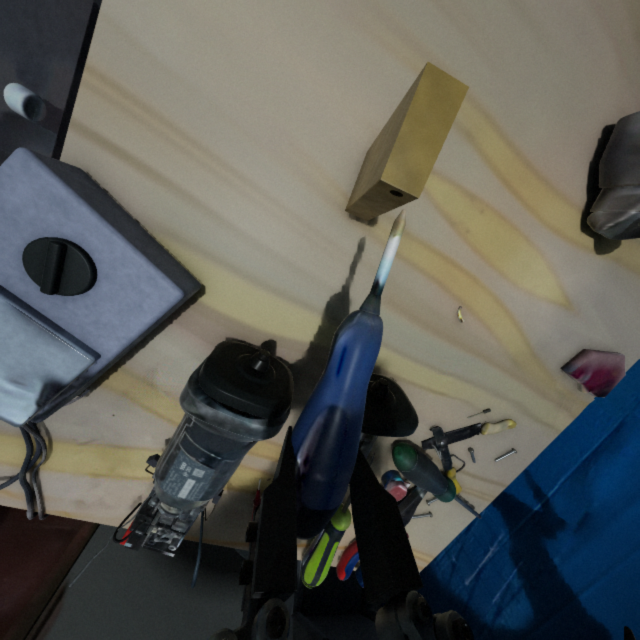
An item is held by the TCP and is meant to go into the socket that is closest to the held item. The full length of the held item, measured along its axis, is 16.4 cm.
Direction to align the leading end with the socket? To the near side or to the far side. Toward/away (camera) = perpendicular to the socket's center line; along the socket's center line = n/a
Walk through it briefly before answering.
Leading end at [404, 209], socket at [396, 193]
Gap along the axis ≈ 7.8 mm
Pushed straight in, it lands at [412, 192]
Its miss has a component of 6.4 px to the near side
Scale that way ≈ 0.83 px/mm
Offset = 6.4 / 0.83 = 7.7 mm
Answer: far side
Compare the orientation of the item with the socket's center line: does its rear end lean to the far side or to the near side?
near side
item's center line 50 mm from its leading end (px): [371, 313]
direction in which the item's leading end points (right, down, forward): [0.28, -0.95, -0.11]
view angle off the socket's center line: 72 degrees
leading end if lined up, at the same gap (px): [389, 209]
